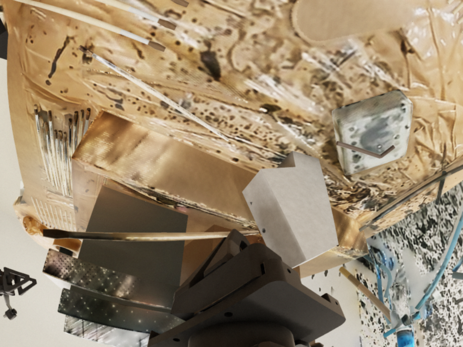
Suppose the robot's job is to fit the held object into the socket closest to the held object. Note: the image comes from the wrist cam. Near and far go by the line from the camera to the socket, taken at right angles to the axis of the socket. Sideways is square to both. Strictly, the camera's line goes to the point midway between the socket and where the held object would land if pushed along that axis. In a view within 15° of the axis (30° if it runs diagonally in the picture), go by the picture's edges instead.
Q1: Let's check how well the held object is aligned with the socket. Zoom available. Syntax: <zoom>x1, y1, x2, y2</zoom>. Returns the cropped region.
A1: <zoom>200, 190, 300, 290</zoom>
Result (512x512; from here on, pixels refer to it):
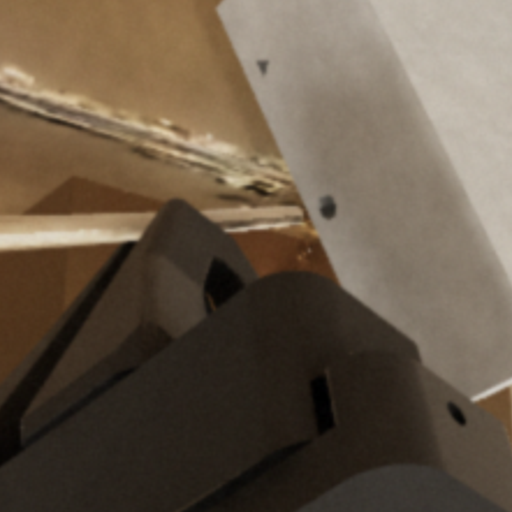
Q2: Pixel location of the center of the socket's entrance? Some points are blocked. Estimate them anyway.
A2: (327, 206)
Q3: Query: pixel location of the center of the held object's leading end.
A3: (299, 214)
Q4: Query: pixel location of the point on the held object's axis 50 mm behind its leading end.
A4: (100, 228)
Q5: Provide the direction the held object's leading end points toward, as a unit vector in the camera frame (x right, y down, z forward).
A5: [0.71, 0.13, 0.69]
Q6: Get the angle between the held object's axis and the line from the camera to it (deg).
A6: 39°
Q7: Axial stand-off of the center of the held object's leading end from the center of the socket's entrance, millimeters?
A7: 7.3 mm
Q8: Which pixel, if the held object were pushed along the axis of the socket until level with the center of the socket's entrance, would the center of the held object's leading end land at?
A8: (328, 207)
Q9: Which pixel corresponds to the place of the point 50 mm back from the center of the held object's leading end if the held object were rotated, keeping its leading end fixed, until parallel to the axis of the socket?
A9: (65, 271)
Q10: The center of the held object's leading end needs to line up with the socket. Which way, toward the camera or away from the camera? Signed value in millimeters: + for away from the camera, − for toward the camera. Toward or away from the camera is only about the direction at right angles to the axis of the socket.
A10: 0.4
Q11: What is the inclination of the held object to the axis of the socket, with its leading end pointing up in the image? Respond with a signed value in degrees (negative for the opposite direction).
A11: -6
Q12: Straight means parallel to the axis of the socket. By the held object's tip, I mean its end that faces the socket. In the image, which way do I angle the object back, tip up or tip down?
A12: Tip up
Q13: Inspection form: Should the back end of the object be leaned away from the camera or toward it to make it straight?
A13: The back end should be leaned 14° away from the camera.
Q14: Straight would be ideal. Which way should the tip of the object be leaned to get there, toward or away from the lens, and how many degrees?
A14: Toward the lens, 14°
